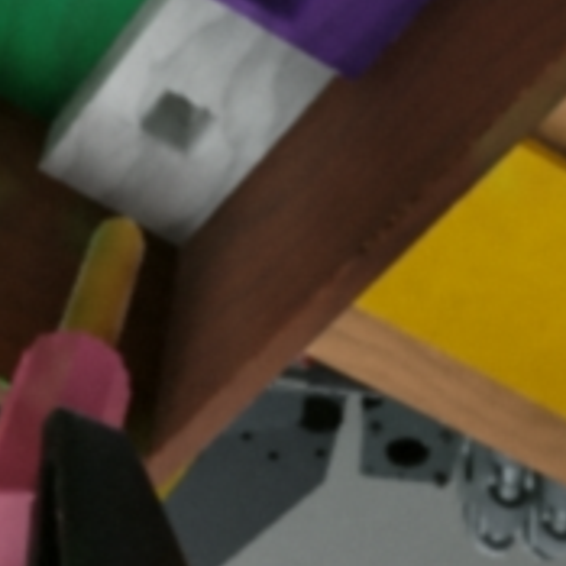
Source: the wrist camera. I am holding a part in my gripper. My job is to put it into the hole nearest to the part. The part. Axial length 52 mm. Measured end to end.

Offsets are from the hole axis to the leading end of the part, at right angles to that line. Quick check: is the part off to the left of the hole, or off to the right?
It's off to the left.
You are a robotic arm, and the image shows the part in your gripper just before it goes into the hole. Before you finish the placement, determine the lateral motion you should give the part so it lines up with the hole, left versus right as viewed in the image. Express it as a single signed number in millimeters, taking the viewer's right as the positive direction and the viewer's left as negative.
+4.6 mm
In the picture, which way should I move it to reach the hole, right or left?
right
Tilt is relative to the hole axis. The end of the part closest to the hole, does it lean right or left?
It leans right.
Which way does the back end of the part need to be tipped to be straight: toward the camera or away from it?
The back end needs to be tipped away from the camera.
